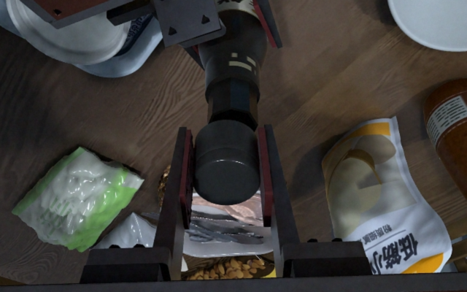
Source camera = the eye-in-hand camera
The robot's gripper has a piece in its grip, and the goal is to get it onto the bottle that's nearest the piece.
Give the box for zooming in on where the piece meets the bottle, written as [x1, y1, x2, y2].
[150, 70, 310, 230]
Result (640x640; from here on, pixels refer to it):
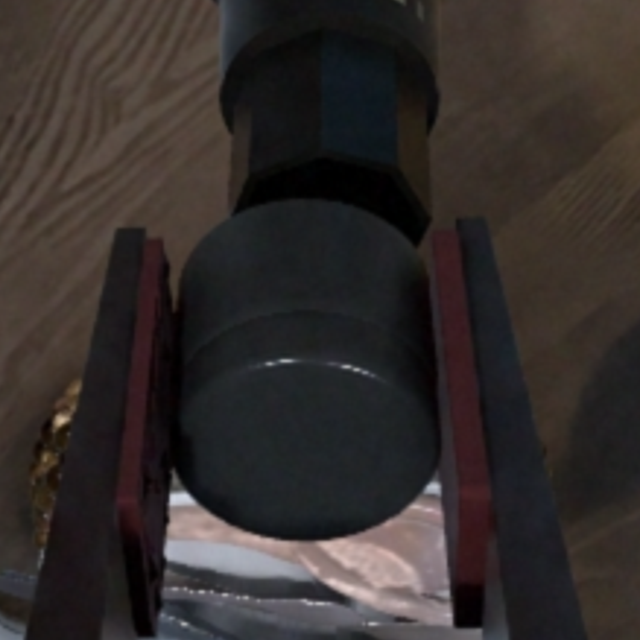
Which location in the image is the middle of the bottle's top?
[328, 226]
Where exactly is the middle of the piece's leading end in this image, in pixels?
[304, 301]
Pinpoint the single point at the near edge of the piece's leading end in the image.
[305, 198]
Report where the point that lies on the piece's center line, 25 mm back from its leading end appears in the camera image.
[305, 446]
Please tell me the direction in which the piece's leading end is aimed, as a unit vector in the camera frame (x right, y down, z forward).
[-0.02, -0.64, 0.76]
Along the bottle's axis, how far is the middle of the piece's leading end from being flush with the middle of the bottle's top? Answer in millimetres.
10.2 mm
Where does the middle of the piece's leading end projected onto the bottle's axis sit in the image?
[327, 284]
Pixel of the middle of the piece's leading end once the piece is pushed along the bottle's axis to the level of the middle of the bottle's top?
[305, 242]
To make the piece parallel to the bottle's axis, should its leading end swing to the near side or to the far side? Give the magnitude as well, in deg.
Near side, 7°
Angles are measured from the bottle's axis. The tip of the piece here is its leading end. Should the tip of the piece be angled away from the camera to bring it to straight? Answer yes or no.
no
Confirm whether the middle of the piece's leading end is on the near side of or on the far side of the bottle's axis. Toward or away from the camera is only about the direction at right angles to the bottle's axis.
Far side
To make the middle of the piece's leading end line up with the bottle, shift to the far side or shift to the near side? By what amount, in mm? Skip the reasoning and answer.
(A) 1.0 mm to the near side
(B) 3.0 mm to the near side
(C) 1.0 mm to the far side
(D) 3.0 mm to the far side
B
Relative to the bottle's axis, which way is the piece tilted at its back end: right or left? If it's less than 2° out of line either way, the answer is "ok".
ok
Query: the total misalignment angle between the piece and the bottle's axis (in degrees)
7°
